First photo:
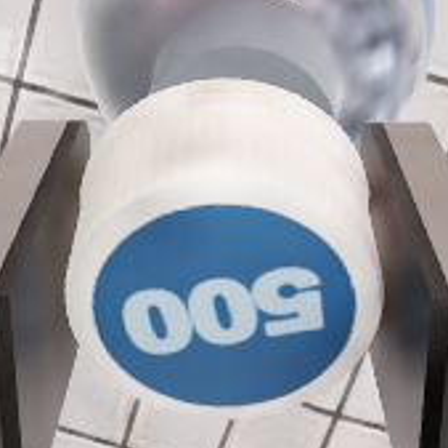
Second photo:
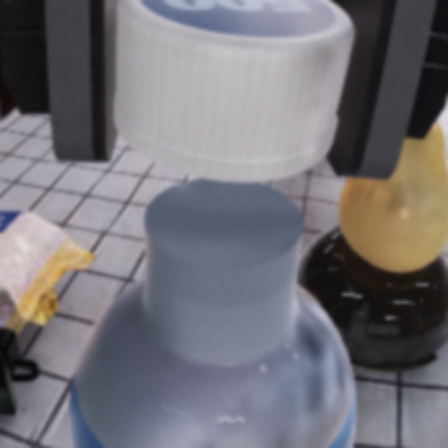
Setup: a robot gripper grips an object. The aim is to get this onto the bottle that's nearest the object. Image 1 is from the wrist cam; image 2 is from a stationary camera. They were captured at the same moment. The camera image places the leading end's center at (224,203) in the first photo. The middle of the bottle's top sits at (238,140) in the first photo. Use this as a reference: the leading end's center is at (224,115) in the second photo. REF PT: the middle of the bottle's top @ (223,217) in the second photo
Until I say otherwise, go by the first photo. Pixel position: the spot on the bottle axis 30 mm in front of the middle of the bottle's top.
(221,271)
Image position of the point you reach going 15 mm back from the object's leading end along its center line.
(224,296)
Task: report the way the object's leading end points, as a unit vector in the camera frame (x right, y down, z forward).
[0.01, -0.47, 0.88]
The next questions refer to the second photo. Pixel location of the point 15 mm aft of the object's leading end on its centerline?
(236,15)
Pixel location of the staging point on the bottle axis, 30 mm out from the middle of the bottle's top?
(231,26)
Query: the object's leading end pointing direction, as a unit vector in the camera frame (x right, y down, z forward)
[-0.07, 0.78, 0.62]
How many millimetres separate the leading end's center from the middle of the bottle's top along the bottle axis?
17 mm
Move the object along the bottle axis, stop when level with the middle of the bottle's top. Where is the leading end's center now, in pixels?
(220,216)
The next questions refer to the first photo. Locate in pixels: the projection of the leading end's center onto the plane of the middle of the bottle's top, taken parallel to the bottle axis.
(234,137)
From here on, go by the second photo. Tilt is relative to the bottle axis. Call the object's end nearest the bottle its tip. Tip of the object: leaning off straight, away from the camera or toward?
Away
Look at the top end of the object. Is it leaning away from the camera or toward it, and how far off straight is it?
Toward the camera, 7 degrees
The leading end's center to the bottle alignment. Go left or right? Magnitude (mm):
right, 1 mm
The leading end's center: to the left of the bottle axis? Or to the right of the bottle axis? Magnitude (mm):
left, 1 mm
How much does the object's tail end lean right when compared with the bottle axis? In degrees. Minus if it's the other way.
4
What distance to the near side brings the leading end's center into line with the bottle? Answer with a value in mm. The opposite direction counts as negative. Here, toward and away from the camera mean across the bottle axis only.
0
